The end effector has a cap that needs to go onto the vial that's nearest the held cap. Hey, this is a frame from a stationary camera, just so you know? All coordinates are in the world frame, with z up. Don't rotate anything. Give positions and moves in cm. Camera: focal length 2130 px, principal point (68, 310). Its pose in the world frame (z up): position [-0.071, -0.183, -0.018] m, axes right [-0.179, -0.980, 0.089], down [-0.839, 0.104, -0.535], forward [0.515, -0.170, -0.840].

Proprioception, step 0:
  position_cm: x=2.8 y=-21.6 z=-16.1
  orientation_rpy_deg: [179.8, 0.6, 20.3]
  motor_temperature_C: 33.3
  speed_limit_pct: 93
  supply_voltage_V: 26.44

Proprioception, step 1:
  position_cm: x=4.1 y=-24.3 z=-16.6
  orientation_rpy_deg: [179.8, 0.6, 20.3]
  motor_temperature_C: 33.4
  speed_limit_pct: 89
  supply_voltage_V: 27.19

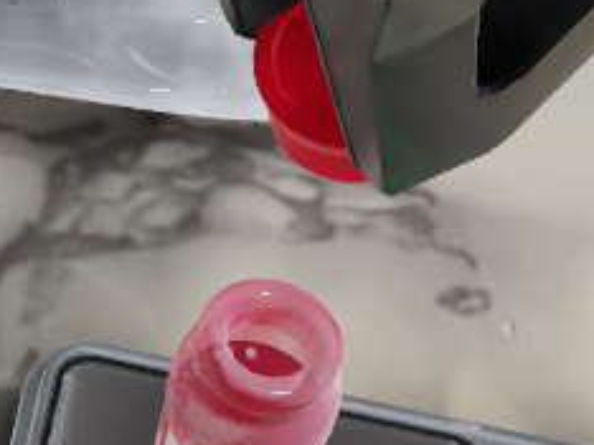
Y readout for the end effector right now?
-24.3
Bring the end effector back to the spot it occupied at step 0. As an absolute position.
x=2.8 y=-21.6 z=-16.1
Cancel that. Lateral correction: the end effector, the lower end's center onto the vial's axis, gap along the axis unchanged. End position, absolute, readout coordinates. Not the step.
x=3.8 y=-24.0 z=-16.6
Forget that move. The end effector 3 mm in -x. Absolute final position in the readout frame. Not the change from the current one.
x=3.8 y=-24.3 z=-16.6
